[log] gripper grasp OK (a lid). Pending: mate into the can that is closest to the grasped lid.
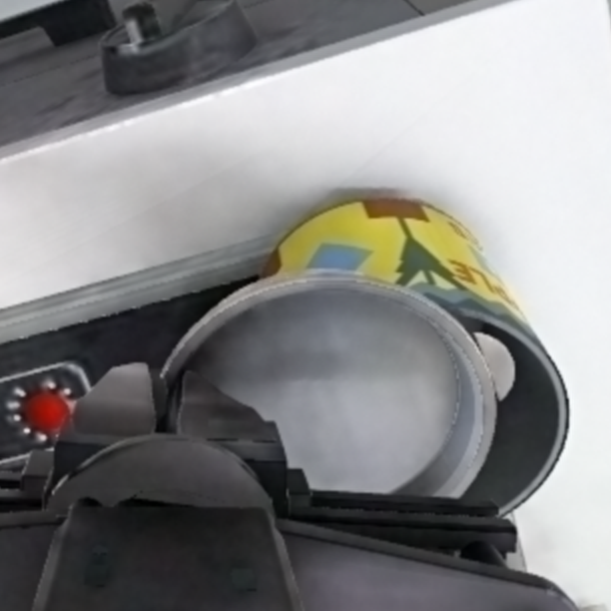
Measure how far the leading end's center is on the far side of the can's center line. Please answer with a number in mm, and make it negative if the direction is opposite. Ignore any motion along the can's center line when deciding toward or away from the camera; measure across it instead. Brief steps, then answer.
Leading end at (315, 395), can at (417, 430)
Gap along the axis ≈ 8.6 mm
Pushed straight in, it lands at (310, 369)
Its miss has a component of 83.3 px nearer to the camera
Scale that way ≈ 3.87 px/mm
Offset = 83.3 / 3.87 = 21.5 mm
Answer: -21.5

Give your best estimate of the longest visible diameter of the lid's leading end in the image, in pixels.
293

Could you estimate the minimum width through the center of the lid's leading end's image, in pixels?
239

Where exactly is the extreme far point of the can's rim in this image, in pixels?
(443, 532)

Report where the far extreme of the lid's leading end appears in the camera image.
(348, 504)

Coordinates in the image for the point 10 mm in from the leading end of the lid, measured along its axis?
(322, 428)

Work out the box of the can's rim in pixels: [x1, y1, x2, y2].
[280, 314, 558, 534]

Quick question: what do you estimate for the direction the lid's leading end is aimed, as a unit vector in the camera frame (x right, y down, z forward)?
[0.04, -0.37, 0.93]

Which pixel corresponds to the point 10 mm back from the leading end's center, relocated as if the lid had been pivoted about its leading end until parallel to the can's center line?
(322, 428)
